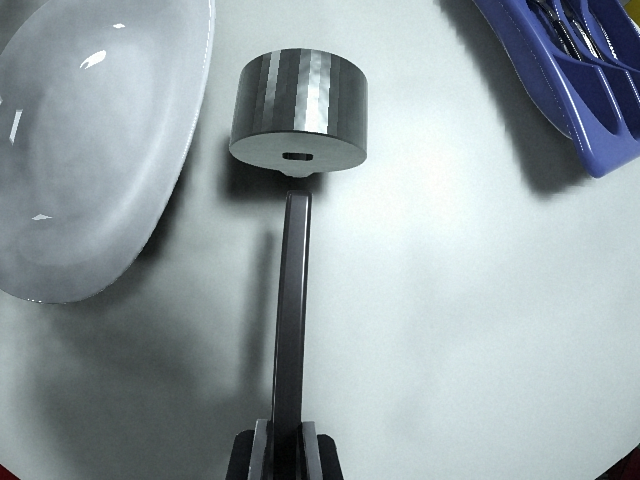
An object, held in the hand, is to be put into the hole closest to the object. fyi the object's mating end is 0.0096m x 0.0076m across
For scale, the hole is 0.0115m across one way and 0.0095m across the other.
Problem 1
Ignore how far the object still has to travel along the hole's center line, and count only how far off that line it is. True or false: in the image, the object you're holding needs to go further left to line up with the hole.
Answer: True
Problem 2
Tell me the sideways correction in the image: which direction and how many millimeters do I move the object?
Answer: Left, 1.6 mm
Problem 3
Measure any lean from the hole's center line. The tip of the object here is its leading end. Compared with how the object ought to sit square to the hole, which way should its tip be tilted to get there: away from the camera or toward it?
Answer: Toward it
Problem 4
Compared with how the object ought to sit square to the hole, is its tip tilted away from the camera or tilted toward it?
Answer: Away from the camera
